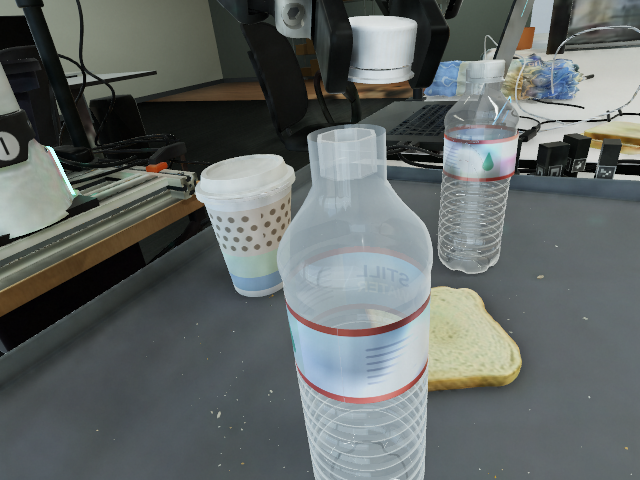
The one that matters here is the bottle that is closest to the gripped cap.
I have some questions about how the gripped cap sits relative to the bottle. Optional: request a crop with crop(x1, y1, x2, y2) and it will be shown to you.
crop(260, 20, 460, 220)
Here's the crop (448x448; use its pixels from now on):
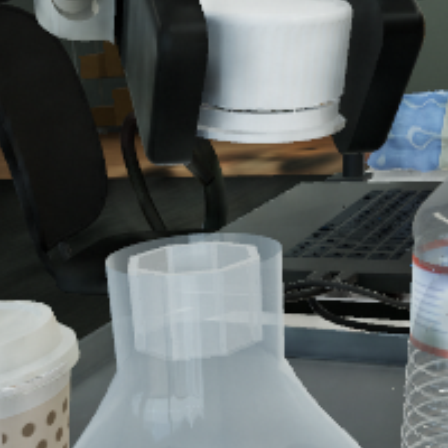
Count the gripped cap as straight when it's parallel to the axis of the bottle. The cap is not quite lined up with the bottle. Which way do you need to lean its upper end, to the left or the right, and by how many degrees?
To the left, 5°
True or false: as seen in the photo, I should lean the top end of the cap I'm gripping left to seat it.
True
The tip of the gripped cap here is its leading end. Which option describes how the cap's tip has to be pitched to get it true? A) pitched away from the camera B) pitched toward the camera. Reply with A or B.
B
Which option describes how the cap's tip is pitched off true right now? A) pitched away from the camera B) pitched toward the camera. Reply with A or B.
A
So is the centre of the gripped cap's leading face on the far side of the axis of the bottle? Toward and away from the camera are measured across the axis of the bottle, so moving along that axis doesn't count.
yes
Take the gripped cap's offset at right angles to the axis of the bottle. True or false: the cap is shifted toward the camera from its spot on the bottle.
False
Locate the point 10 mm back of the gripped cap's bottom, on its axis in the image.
[259, 50]
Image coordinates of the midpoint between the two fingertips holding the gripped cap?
[284, 102]
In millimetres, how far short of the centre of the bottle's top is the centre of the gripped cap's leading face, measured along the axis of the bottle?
17.8 mm
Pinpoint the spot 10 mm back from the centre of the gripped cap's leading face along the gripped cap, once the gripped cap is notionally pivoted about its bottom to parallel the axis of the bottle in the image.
[252, 50]
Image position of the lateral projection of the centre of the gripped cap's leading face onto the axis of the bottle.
[185, 135]
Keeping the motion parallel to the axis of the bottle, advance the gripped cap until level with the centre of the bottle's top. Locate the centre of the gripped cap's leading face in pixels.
[258, 239]
